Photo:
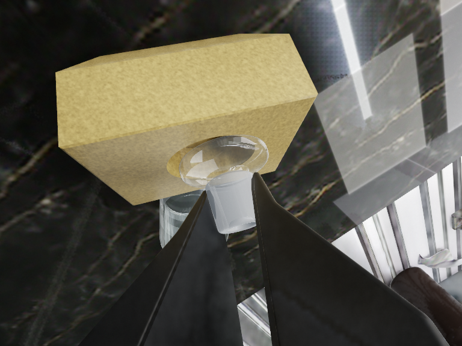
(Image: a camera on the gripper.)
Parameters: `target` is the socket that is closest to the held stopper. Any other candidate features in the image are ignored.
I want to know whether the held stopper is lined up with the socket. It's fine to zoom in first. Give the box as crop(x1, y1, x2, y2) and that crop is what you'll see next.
crop(100, 90, 320, 310)
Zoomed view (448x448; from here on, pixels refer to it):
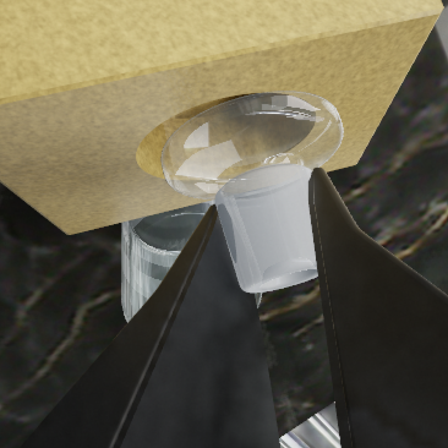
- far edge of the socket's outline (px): (238, 172)
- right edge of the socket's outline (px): (316, 118)
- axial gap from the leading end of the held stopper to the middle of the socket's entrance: 2.1 mm
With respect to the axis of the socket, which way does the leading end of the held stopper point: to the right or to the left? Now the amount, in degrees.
0 deg
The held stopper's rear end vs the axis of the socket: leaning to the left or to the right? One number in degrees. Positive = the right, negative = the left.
0
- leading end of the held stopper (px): (249, 138)
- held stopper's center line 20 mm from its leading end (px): (275, 227)
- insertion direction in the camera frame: [-0.27, -0.90, 0.34]
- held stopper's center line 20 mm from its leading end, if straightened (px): (275, 227)
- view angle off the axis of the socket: 66 deg
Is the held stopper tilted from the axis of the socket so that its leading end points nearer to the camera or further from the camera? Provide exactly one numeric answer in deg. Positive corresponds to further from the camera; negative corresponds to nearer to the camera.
1
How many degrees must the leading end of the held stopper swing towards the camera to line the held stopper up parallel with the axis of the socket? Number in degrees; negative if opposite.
1
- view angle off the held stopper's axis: 65 deg
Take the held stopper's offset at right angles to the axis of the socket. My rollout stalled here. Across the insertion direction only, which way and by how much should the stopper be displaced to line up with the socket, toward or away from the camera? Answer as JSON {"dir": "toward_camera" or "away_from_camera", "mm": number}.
{"dir": "away_from_camera", "mm": 4.0}
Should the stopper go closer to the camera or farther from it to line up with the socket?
Farther
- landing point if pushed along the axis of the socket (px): (247, 129)
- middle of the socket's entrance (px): (228, 142)
